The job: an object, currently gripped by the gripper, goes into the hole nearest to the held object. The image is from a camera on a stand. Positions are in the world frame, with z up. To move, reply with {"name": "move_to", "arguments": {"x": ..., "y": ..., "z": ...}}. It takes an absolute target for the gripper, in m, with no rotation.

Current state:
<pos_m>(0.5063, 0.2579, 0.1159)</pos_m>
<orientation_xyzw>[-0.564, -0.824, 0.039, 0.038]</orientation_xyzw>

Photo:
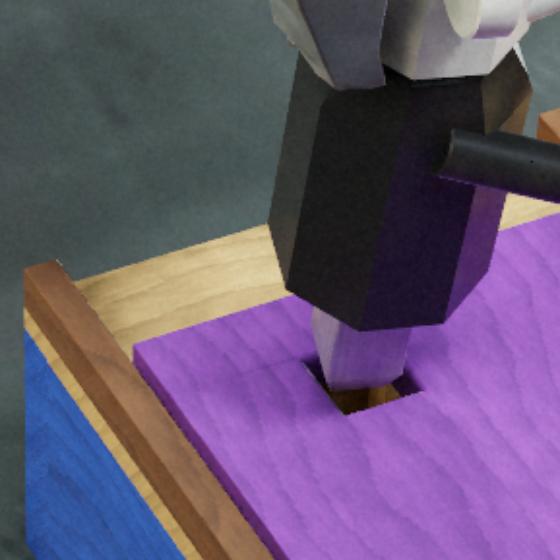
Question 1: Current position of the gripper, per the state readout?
(0.5063, 0.2579, 0.1159)

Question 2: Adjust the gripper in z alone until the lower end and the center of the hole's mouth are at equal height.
{"name": "move_to", "arguments": {"x": 0.5063, "y": 0.2579, "z": 0.1143}}
